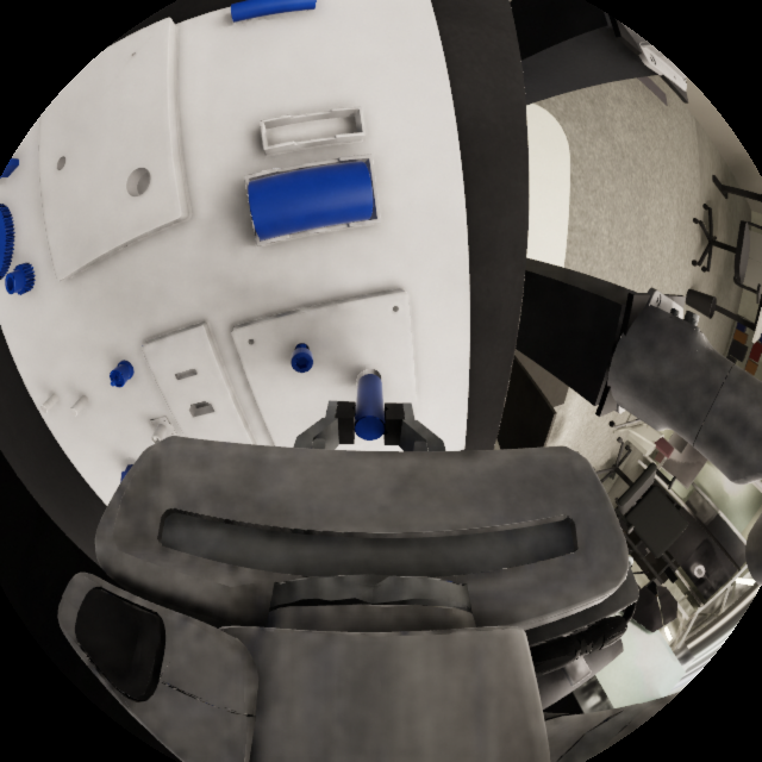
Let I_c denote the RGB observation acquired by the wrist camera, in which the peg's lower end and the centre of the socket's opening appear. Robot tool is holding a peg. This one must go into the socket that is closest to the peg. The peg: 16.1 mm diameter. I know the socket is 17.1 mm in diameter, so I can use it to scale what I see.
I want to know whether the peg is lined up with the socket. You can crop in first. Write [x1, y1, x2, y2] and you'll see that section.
[310, 330, 430, 450]
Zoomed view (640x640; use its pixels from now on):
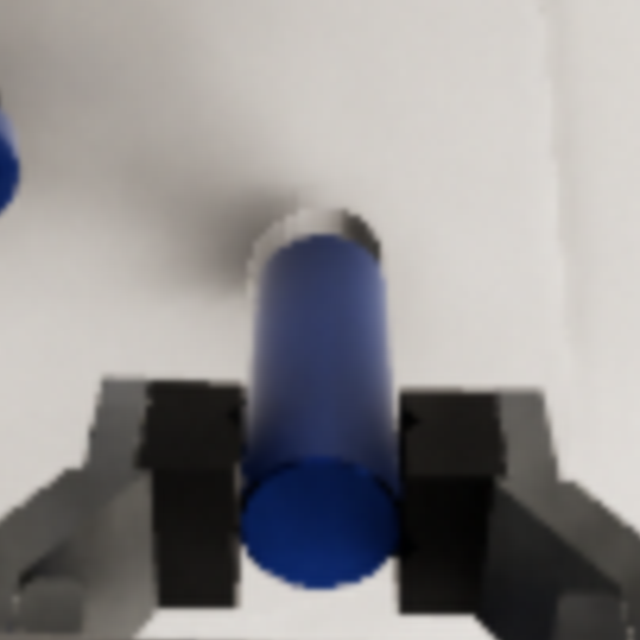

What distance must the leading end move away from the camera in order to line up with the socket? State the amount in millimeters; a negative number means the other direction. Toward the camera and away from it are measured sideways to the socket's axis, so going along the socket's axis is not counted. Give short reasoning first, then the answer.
Leading end at (321, 291), socket at (315, 269)
Gap along the axis ≈ 4.6 mm
Pushed straight in, it lands at (313, 273)
Its miss has a component of 2.4 px further from the camera
Scale that way ≈ 6.78 px/mm
Offset = 2.4 / 6.78 = 0.4 mm
Final answer: -0.4

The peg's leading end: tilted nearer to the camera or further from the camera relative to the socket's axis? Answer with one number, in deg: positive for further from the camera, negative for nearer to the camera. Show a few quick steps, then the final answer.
Leading end at (321, 291)
30 mm back along its center line: (320, 422)
If it were straight, that would be at (382, 426)
The difference has a component of 24.4 px nearer to the camera
At about 7.43 px/mm, that's 24.4 / 7.43 = 3.3 mm
Its tail end leans asin(3.3 / 30) = 6° that way, so its leading end points further from the camera
Final answer: 6

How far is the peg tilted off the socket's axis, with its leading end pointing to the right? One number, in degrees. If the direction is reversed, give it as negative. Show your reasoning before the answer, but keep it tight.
Leading end at (321, 291)
30 mm back along its center line: (320, 422)
If it were straight, that would be at (382, 426)
The difference has a component of 54.4 px to the left
At about 9.31 px/mm, that's 54.4 / 9.31 = 5.8 mm
Its tail end leans asin(5.8 / 30) = 11° that way, so its leading end points to the right
Final answer: 11

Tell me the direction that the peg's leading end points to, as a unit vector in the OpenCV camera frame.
[-0.03, -0.46, 0.89]

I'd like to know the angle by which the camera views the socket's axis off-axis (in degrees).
31
